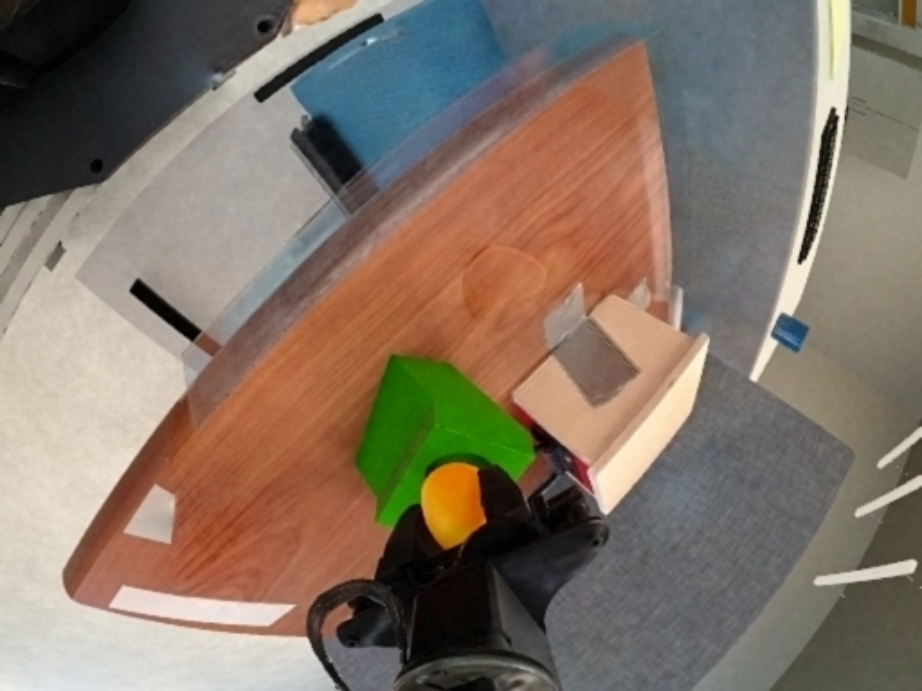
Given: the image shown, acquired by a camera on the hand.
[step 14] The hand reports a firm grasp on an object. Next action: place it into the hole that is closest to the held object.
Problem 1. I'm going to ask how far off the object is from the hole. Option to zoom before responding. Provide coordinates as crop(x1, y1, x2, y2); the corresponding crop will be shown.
crop(330, 390, 550, 610)
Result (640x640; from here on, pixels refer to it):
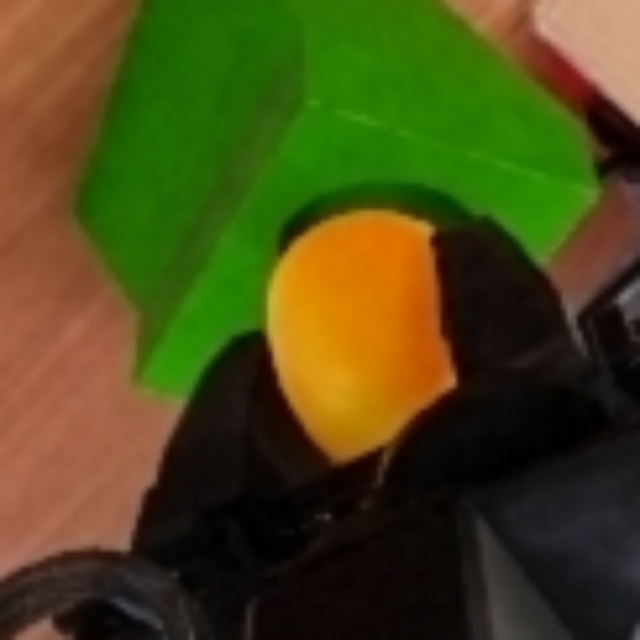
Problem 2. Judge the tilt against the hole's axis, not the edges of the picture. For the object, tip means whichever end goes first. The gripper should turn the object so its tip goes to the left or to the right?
So the tip goes to the left.
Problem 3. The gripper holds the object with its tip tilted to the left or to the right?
The tip is tilted to the right.
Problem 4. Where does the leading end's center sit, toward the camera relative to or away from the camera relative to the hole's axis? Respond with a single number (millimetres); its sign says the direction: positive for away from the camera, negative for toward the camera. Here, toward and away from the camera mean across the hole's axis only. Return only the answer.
0
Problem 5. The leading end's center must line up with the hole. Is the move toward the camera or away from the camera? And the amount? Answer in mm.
0 mm
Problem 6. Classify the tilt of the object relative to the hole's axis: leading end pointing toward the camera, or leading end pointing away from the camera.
away
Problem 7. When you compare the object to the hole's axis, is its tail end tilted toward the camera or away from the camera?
toward
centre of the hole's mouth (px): [379, 255]
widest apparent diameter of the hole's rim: 209 px
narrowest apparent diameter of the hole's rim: 138 px
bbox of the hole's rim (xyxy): [274, 181, 483, 320]
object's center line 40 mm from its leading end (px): [371, 424]
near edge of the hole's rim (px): [373, 181]
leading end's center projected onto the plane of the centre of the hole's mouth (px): [368, 257]
